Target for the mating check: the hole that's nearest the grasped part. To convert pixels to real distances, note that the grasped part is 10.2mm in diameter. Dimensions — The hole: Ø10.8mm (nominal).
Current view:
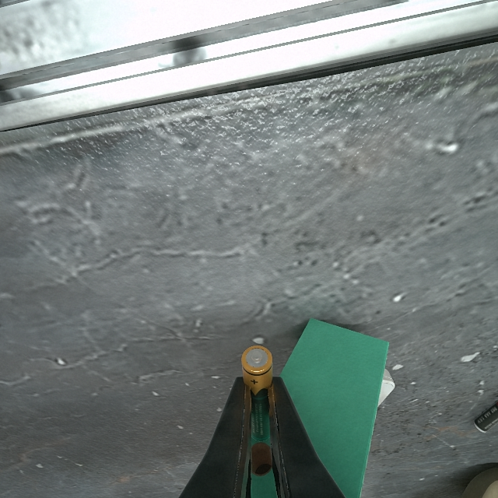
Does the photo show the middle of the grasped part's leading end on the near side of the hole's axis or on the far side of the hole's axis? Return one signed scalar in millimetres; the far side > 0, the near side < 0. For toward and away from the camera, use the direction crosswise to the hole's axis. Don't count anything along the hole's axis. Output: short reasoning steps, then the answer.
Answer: Leading end at (260, 428), hole at (260, 458)
Gap along the axis ≈ 15.7 mm
Pushed straight in, it lands at (265, 446)
Its miss has a component of 9.2 px to the far side
Scale that way ≈ 2.71 px/mm
Offset = 9.2 / 2.71 = 3.4 mm
Final answer: 3.4
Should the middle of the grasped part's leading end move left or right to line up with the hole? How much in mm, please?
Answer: Left, 3.3 mm
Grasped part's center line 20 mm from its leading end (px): (259, 399)
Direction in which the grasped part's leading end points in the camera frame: [0.05, 0.88, 0.48]
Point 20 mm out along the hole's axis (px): (253, 434)
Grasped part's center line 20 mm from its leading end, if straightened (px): (253, 399)
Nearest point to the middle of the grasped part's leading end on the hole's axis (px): (255, 440)
